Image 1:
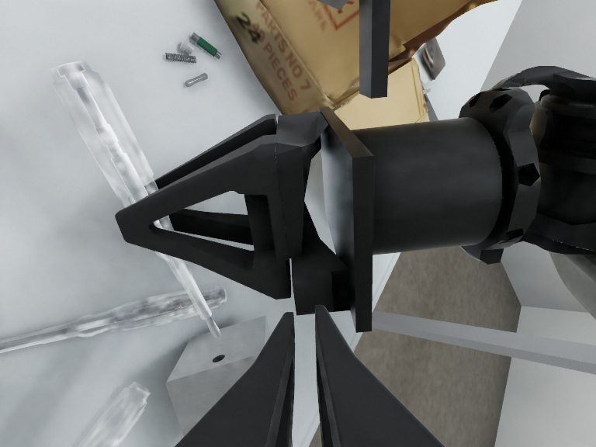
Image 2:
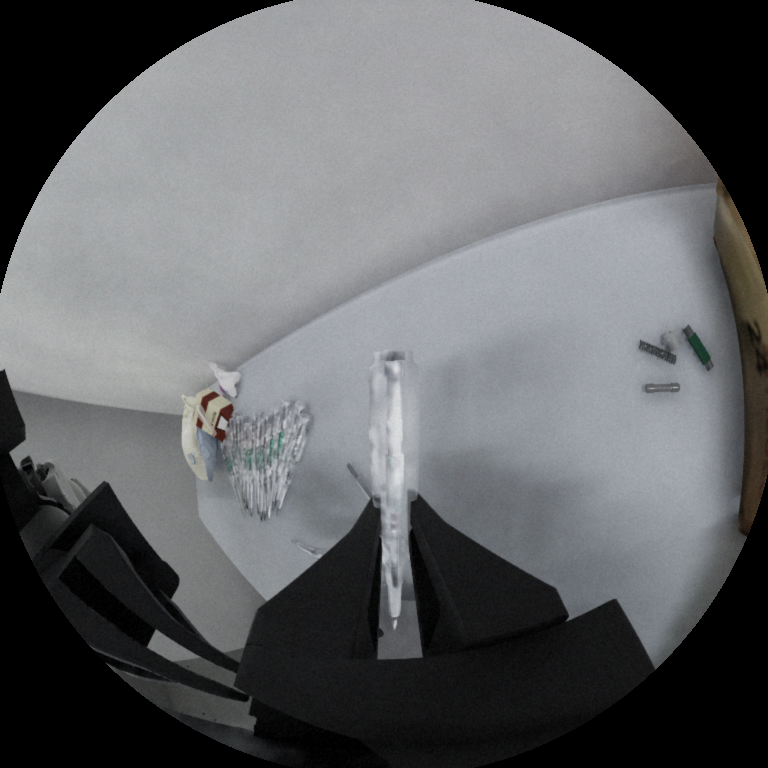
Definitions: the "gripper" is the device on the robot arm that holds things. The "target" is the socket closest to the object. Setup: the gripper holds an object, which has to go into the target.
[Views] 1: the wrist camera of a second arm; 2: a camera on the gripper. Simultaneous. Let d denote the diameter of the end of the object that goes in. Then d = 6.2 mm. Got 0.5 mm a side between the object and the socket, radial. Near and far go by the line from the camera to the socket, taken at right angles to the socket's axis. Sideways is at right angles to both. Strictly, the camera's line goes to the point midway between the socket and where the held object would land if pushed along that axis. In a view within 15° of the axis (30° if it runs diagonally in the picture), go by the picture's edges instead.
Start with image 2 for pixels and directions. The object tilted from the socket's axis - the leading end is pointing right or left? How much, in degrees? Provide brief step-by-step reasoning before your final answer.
Leading end at [394, 627]
50 mm back along its center line: [394, 574]
If it were straight, that would be at [432, 575]
The difference has a component of 31.9 px left
At about 2.17 px/mm, that's 31.9 / 2.17 = 14.7 mm
Its tail end leans asin(14.7 / 50) = 17° that way, so its leading end points right
=> right, 17°
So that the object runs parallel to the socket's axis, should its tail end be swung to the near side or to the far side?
far side
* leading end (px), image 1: [218, 336]
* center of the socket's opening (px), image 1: [218, 358]
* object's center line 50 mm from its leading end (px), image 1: [180, 268]
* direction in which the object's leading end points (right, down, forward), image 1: [0.27, 0.85, 0.45]
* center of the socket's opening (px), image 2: [377, 632]
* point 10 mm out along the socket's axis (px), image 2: [383, 625]
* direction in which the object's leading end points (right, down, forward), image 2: [0.02, 0.99, 0.14]
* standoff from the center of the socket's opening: 9.7 mm
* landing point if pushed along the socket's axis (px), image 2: [388, 635]
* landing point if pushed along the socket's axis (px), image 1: [223, 352]
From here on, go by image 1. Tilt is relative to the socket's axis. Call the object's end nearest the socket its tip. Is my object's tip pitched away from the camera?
Yes.
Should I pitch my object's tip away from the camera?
No.
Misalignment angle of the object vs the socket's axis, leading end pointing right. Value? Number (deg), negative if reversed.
+8
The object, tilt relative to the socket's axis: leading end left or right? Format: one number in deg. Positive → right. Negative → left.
+8
